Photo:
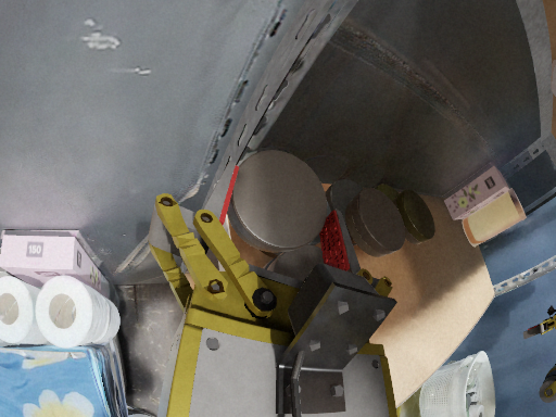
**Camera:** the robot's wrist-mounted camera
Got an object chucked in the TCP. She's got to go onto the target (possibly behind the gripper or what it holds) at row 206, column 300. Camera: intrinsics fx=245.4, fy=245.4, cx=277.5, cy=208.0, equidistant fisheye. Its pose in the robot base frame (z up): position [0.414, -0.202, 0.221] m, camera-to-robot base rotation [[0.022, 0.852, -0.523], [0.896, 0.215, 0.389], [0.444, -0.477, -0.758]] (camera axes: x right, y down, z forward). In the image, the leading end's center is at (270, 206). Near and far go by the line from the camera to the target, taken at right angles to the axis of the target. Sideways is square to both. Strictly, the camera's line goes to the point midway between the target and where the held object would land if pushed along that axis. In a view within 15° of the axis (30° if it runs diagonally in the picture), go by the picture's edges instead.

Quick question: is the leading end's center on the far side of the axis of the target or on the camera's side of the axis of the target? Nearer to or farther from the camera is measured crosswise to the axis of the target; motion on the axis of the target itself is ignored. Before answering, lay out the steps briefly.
Leading end at (270, 206), target at (300, 206)
Gap along the axis ≈ 15.4 mm
Pushed straight on, it lands at (263, 215)
Its miss has a component of 32.3 px towards the camera
Scale that way ≈ 0.82 px/mm
Offset = 32.3 / 0.82 = 39.4 mm
Final answer: camera's side
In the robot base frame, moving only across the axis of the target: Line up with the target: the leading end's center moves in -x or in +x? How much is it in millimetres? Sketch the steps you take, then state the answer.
Move right ≈ 19.0 mm, along [0.62, 0.78, 0.00]
Move away from the camera ≈ 39.5 mm, along [-0.78, 0.62, 0.00]
x: 19.0 × 0.62 + 39.5 × -0.78 = -19.0 mm
Final answer: 19.0 mm -x
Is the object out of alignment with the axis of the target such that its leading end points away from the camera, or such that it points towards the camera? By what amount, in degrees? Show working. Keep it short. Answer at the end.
If it were straight, the object would be seen about 40° from end-on
It's seen about 29° from end-on
Its rear end leans 40 - 29 = 11° towards the camera, so its leading end points away from the camera
Final answer: 11 degrees away
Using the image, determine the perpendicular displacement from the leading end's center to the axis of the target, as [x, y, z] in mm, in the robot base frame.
[-19.1, 39.4, 0.0]
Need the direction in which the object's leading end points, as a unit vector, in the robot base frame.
[-0.20, 0.04, -0.98]
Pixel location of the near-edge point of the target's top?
(279, 230)
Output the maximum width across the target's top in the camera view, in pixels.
79
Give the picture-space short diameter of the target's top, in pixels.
56
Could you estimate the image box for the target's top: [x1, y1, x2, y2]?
[264, 173, 332, 243]
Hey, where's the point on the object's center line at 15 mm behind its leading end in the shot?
(278, 200)
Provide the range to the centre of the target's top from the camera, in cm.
23.9 cm
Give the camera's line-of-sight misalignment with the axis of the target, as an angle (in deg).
45
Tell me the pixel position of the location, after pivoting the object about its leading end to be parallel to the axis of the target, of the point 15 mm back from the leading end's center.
(279, 197)
